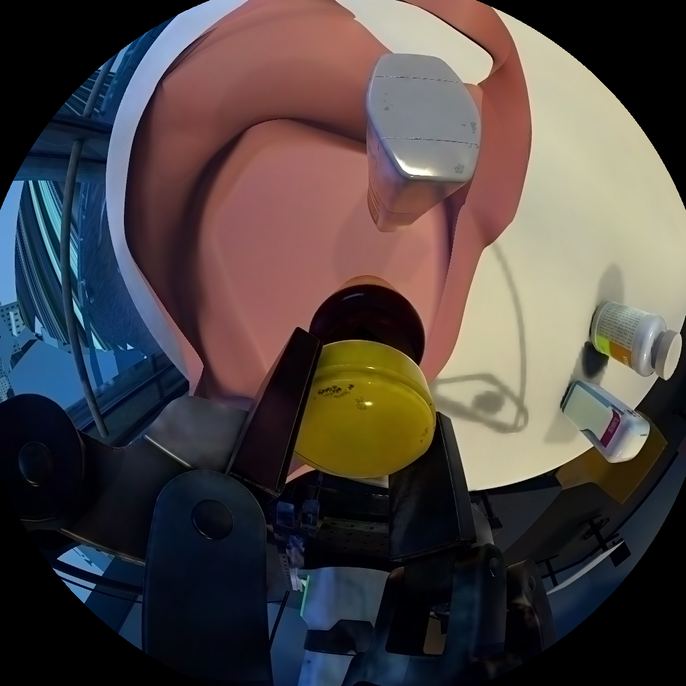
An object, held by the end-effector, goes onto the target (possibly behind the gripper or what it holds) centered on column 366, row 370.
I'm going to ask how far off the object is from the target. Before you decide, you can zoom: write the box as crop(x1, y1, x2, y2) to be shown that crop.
crop(240, 300, 480, 540)
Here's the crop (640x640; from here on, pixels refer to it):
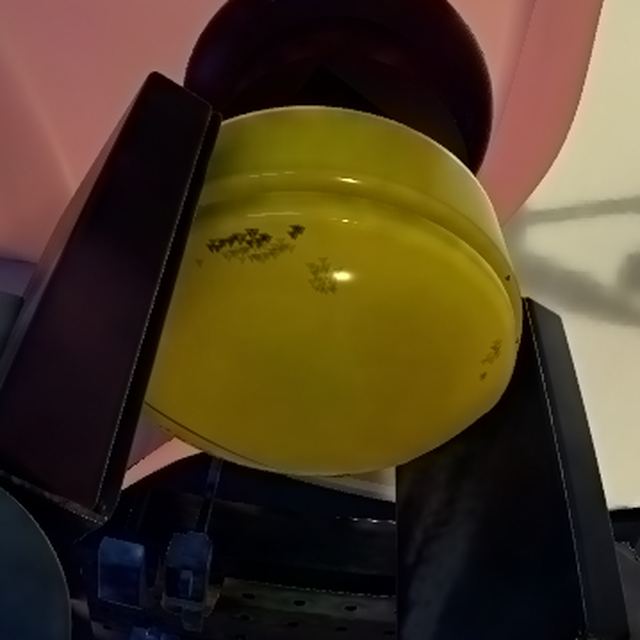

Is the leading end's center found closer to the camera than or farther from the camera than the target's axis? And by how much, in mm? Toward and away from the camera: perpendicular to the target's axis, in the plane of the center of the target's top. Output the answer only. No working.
farther, 5 mm

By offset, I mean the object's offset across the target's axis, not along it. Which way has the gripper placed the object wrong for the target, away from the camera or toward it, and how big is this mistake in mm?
Away from the camera, 5 mm.

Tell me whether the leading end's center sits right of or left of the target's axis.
left

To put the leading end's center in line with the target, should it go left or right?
right

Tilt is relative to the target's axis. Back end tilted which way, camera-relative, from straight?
Away from the camera.

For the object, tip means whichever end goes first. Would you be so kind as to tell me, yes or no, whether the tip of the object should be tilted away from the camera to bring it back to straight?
Yes
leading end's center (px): [313, 269]
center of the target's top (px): [336, 186]
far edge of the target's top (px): [329, 300]
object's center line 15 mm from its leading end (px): [304, 381]
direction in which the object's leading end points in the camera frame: [0.10, -0.51, 0.86]
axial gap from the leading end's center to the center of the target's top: 10 mm
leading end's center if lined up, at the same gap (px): [335, 227]
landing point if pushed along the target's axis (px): [317, 225]
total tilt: 13°
